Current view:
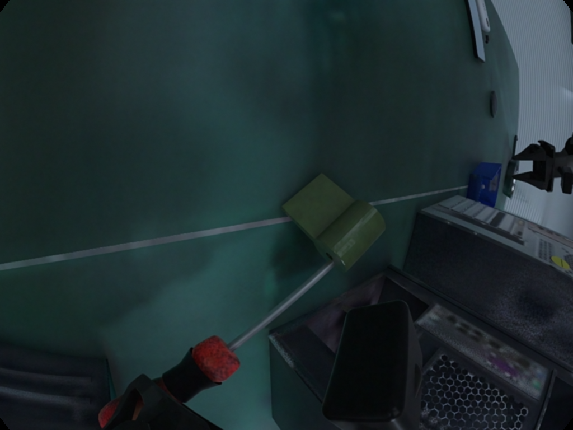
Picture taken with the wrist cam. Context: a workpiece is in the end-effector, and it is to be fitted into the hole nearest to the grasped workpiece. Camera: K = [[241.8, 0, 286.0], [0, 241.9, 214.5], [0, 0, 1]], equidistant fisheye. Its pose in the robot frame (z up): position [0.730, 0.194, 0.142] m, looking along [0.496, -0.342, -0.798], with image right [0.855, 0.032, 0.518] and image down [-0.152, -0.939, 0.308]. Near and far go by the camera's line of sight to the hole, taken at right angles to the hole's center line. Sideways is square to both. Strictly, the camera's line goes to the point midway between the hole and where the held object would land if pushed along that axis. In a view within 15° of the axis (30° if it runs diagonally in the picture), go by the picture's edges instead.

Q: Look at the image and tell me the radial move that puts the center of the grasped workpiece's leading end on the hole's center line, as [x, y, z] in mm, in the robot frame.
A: [-2.2, 3.5, -2.4]

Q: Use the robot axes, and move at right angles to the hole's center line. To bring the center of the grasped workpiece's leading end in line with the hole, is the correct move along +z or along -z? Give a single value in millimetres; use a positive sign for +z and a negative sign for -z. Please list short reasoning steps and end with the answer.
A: Move down in the image ≈ -4.5 mm, along [0.34, -0.54, 0.77]
Move farther from the camera ≈ -1.6 mm, along [0.41, -0.65, -0.64]
z: -4.5 × 0.77 + -1.6 × -0.64 = -2.4 mm
Answer: -2.4

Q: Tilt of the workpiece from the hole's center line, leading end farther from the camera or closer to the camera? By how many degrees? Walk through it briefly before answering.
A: If it were straight, the workpiece would be seen about 76° from end-on
It's seen about 65° from end-on
Its rear end leans 76 - 65 = 11° closer to the camera, so its leading end points farther from the camera
Answer: 11° farther

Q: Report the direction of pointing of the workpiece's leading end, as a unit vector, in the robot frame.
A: [0.91, 0.39, -0.10]

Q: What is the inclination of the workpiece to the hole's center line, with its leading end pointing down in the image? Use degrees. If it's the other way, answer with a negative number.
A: 1

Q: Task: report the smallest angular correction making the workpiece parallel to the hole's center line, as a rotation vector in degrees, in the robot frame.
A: [3, -5, 9]
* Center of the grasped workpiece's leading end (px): (332, 262)
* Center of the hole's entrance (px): (329, 256)
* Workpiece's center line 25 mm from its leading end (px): (306, 286)
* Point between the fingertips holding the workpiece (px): (154, 393)
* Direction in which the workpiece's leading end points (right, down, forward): [0.74, -0.54, 0.40]

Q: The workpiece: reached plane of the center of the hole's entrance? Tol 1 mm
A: Yes
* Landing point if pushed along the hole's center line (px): (333, 261)
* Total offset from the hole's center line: 4.8 mm
